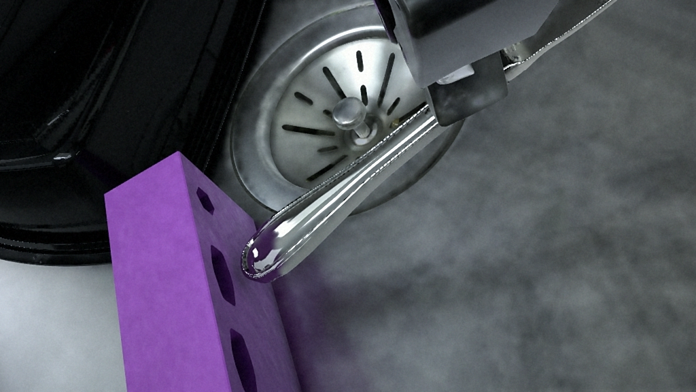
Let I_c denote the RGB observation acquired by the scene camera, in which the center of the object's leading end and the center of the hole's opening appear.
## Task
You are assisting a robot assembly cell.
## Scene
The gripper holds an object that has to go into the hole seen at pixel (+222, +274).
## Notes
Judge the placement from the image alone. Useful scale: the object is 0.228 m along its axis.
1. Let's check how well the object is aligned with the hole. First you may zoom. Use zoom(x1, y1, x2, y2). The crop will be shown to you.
zoom(180, 50, 500, 370)
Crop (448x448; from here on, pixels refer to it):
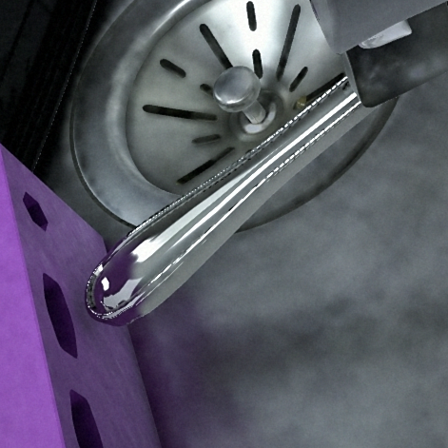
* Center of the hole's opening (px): (59, 314)
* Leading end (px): (93, 309)
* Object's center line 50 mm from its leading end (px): (234, 194)
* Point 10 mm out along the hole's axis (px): (95, 295)
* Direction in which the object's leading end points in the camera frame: [-0.71, 0.57, 0.41]
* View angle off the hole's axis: 70°
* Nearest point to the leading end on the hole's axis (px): (70, 308)
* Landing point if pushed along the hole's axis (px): (83, 314)
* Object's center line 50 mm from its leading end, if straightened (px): (266, 214)
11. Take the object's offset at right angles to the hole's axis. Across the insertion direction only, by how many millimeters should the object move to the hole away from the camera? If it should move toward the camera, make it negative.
-14.5 mm
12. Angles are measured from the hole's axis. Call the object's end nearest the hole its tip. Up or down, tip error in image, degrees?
Down 9°
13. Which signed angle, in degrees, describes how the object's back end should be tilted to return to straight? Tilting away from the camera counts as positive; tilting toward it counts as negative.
+16°
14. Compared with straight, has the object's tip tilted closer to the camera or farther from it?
Farther from the camera.
